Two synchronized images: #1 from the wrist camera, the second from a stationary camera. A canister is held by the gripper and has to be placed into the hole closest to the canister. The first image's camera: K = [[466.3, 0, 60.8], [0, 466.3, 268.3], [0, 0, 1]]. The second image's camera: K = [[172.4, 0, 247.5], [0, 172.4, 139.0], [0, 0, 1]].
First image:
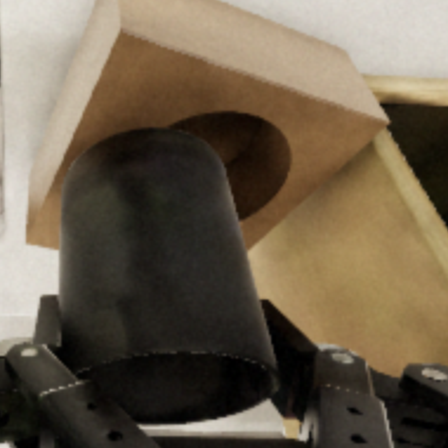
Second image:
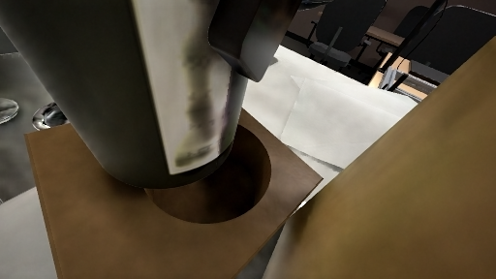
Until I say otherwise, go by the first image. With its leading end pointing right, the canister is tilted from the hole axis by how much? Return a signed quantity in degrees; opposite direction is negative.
0.7
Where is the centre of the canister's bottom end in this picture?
(141, 189)
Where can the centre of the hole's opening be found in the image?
(202, 182)
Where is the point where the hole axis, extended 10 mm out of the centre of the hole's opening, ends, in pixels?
(206, 200)
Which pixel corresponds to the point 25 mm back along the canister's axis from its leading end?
(146, 239)
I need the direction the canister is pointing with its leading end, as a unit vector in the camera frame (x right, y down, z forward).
[0.01, -0.83, 0.56]
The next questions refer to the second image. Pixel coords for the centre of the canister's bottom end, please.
(173, 135)
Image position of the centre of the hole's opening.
(212, 157)
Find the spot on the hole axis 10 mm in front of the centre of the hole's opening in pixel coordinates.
(214, 145)
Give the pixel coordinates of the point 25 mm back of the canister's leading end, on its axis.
(168, 96)
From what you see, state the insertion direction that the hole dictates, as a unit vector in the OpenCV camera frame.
[-0.23, 0.67, 0.70]
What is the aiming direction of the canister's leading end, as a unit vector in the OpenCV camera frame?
[-0.22, 0.67, 0.71]
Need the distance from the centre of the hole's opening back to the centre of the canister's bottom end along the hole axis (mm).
1.9
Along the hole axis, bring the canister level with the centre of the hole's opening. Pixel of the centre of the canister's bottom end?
(173, 138)
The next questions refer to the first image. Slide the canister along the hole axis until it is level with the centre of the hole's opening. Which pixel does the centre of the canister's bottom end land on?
(140, 186)
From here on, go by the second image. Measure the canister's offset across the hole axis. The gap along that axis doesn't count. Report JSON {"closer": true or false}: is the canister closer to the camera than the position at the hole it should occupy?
{"closer": false}
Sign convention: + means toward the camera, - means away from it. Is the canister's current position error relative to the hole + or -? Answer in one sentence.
The error is -.
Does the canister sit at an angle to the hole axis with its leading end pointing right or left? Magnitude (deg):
0.9° right
